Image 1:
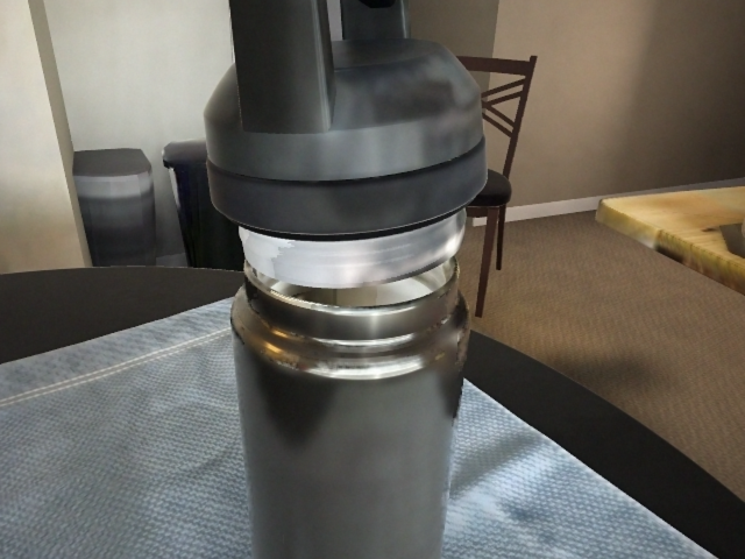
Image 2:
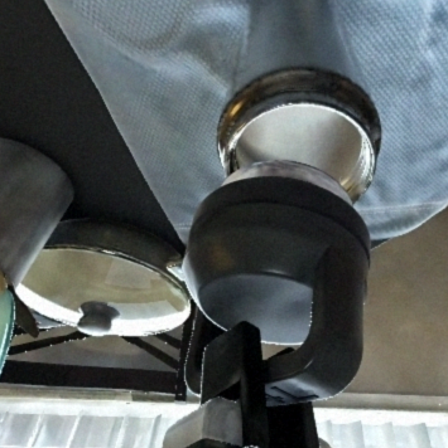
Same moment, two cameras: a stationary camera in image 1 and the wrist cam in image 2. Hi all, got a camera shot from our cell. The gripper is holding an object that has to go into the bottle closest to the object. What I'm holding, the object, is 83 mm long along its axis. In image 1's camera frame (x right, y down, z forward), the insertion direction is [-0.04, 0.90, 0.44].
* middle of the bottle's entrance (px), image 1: (352, 256)
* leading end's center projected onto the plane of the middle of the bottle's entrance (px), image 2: (283, 195)
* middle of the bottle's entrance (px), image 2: (299, 173)
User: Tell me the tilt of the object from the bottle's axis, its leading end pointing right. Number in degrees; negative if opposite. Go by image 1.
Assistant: 6
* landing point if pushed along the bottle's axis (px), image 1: (352, 277)
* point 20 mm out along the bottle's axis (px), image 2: (300, 202)
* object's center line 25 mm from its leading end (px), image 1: (346, 155)
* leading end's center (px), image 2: (283, 216)
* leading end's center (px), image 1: (353, 234)
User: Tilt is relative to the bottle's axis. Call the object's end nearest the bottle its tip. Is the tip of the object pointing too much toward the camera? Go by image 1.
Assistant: No
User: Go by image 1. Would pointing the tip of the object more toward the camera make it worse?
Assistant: No
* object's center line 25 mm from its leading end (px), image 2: (277, 257)
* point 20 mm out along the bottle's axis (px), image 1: (353, 201)
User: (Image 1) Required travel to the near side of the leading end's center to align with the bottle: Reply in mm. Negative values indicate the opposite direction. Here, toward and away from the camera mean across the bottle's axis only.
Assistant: -16.6
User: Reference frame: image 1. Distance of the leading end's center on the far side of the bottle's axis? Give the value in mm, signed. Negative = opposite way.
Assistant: -16.6
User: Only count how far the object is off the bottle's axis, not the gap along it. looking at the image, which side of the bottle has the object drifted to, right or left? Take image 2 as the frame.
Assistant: left
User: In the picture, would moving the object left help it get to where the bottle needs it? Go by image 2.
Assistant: No
